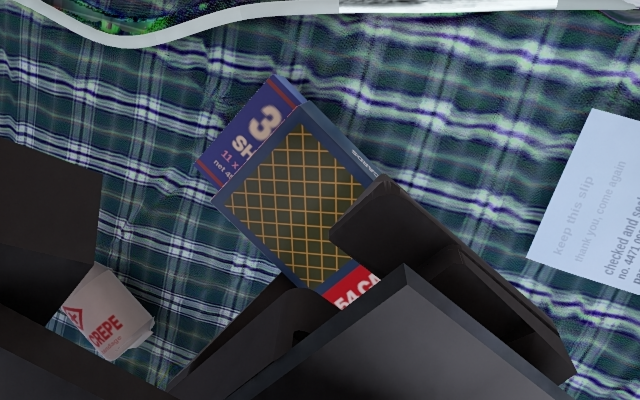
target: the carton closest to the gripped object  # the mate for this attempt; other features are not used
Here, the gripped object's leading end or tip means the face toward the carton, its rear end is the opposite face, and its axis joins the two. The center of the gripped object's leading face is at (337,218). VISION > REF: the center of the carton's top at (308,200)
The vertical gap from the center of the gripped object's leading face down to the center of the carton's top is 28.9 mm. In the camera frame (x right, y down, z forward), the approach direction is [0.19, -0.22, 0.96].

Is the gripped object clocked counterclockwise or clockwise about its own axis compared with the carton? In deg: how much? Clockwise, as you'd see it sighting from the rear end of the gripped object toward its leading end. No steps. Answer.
clockwise, 1°
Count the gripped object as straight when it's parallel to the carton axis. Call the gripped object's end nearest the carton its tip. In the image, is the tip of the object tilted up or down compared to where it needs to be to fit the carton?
up
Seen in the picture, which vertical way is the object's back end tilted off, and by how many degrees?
Down, 7°
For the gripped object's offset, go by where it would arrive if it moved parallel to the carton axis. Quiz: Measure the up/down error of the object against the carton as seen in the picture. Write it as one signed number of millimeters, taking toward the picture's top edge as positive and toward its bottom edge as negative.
-0.9 mm
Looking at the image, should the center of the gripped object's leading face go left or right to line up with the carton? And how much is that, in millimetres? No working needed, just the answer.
left, 19.7 mm
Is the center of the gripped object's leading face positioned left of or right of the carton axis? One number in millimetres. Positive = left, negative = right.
-19.7
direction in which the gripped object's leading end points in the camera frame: [0.24, -0.33, 0.91]
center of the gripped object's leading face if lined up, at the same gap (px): (294,214)
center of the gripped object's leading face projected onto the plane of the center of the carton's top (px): (345,203)
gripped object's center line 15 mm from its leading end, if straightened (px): (331,227)
